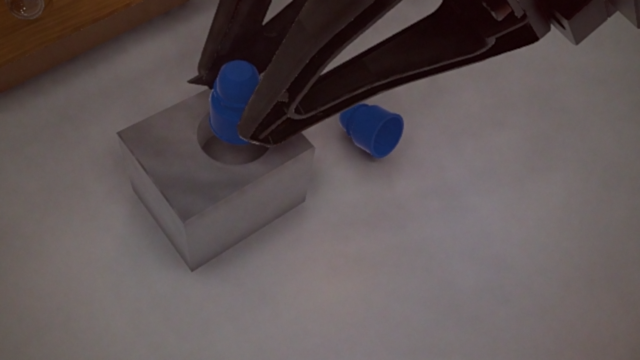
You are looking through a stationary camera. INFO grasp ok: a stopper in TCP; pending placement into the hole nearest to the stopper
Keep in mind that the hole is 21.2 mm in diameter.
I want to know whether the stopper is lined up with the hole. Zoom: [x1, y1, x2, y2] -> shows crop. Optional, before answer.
[170, 40, 320, 190]
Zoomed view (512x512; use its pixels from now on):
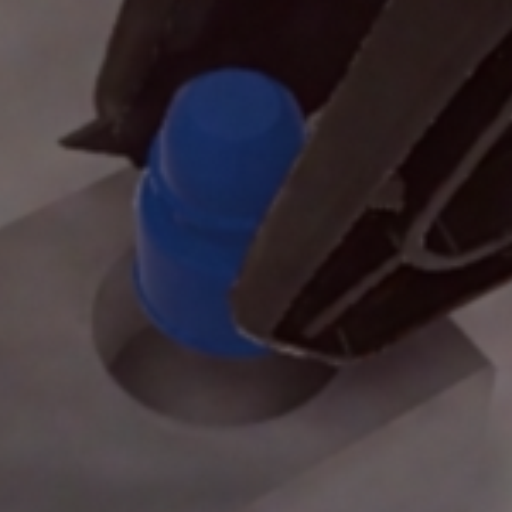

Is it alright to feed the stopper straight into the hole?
Yes. It's lined up and straight, so slide it straight in.

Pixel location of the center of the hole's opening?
[223, 319]

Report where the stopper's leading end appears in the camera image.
[237, 275]

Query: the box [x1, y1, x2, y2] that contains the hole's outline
[91, 220, 352, 426]

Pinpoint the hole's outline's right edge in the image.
[352, 321]

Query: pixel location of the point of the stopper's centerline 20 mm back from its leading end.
[234, 104]

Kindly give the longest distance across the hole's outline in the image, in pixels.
261 px

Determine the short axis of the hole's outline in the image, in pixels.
207 px

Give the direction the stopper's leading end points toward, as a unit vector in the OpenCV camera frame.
[-0.10, 0.53, 0.84]

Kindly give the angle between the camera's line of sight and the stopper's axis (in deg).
38°

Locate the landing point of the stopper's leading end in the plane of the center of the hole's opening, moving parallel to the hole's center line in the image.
[237, 306]

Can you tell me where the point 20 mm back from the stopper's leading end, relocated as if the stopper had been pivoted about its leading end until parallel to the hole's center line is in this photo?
[238, 103]

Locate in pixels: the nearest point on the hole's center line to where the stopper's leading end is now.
[222, 289]
